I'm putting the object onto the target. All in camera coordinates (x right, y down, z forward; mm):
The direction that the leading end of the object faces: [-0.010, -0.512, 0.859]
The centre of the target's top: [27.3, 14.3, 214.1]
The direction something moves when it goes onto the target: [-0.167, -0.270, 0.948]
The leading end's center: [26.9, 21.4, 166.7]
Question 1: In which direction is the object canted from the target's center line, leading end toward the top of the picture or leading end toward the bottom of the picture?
Up
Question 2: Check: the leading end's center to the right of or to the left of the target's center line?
Left
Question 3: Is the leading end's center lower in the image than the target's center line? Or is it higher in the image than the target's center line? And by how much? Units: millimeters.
Higher, 6.2 mm
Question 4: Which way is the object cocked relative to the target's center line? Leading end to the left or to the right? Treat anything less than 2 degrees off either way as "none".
Right
